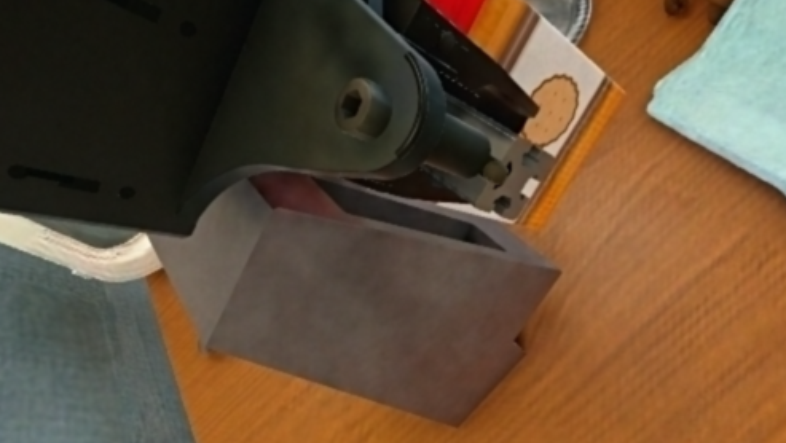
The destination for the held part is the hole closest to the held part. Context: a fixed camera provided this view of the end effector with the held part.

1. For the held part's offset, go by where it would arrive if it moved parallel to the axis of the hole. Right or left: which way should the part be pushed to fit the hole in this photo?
It should be pushed to the left.

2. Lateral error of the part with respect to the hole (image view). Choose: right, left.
Right

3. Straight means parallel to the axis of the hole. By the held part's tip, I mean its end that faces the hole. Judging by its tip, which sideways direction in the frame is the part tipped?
Right

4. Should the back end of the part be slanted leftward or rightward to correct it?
It should be slanted rightward.
